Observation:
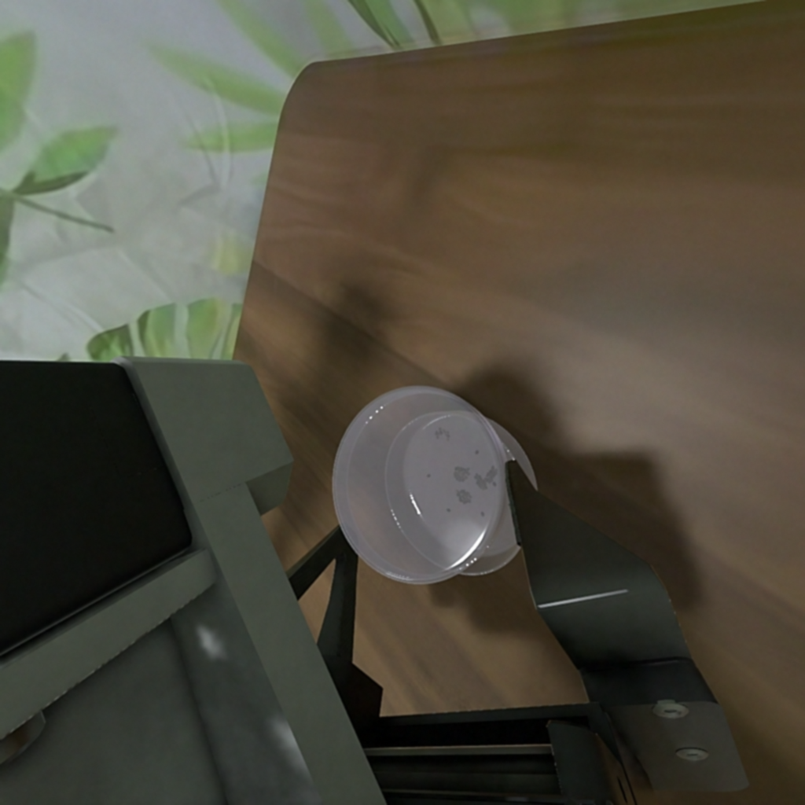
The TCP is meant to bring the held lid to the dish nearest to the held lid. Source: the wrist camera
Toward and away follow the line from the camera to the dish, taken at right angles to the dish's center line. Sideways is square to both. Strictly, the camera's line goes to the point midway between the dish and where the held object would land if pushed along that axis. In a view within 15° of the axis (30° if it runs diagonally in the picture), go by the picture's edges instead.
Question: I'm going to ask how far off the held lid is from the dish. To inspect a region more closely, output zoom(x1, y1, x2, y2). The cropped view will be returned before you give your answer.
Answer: zoom(310, 200, 640, 530)
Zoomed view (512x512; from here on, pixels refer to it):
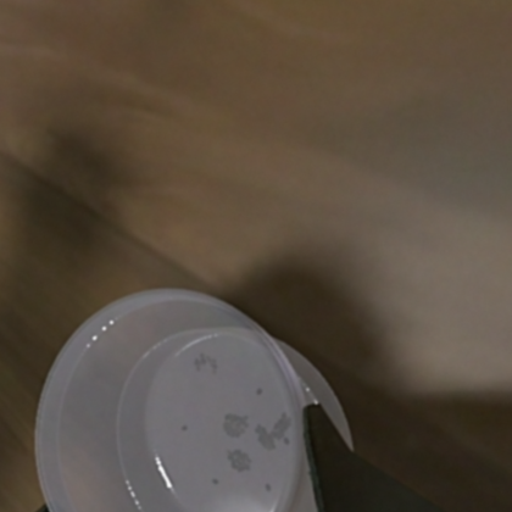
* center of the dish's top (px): [209, 452]
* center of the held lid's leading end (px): [166, 429]
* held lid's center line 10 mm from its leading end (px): [152, 429]
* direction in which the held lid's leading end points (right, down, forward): [0.47, 0.23, 0.85]
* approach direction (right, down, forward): [0.61, -0.04, 0.79]
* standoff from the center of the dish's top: 17 mm
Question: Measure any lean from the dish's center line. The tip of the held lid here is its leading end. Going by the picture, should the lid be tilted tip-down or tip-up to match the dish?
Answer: tip-up
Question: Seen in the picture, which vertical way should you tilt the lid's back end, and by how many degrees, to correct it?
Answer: Down, 9.4°
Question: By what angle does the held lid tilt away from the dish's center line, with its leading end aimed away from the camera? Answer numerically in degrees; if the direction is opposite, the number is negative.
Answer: +15.7
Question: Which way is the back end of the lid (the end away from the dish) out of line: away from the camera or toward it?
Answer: Toward it
